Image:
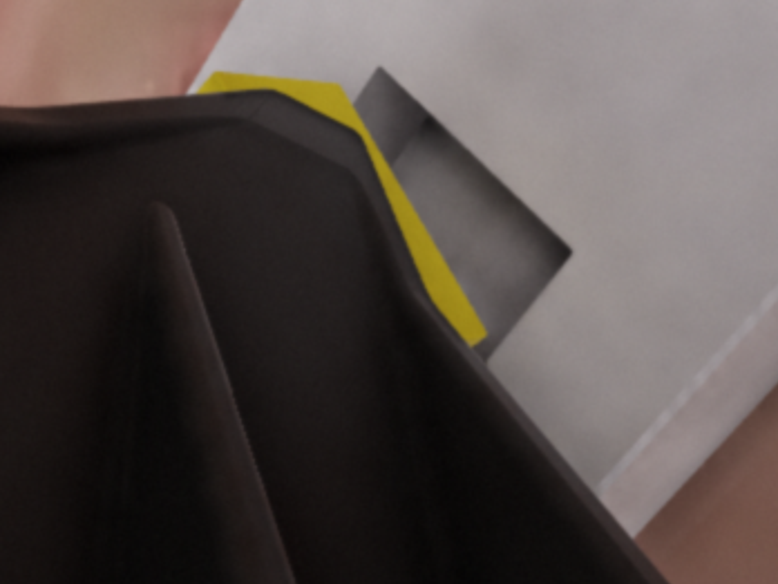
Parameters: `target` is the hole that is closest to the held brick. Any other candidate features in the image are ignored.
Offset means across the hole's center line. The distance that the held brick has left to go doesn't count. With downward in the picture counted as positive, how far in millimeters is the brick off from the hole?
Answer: +3 mm

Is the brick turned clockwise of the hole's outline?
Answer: Yes.

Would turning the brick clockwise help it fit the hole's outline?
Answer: No.

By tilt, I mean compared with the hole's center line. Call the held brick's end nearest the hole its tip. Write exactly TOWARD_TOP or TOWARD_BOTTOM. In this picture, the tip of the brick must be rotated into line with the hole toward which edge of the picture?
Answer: TOWARD_BOTTOM

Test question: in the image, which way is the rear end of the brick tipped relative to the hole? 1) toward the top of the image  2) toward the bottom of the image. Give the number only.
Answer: 2

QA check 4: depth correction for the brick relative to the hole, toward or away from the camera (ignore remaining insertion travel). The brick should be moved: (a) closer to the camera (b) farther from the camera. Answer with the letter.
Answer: a
